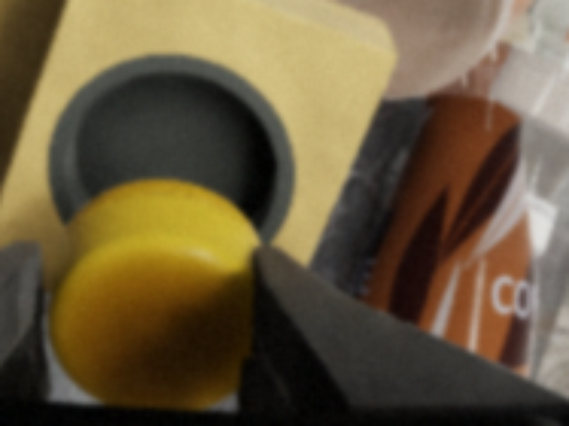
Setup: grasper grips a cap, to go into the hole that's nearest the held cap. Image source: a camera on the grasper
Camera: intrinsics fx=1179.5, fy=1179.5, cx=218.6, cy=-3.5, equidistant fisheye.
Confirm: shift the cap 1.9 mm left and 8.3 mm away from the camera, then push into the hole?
No. That move goes the wrong way. Tilt the cap's tail end 5.8° left and 5.8° toward the camera, pivoting on its leading end. Shift the cap 1.9 mm left and 8.3 mm toward the camera. Then push it straight in.
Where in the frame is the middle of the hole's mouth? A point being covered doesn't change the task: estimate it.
(170, 174)
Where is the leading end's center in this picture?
(160, 271)
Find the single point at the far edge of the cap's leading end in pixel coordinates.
(138, 353)
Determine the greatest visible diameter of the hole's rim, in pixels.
213 px
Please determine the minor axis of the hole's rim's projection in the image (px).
198 px
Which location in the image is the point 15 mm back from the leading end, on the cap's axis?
(158, 330)
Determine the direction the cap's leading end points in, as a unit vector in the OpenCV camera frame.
[-0.03, -0.32, 0.95]
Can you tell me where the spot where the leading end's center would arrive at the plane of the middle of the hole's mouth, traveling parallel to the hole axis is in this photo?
(170, 225)
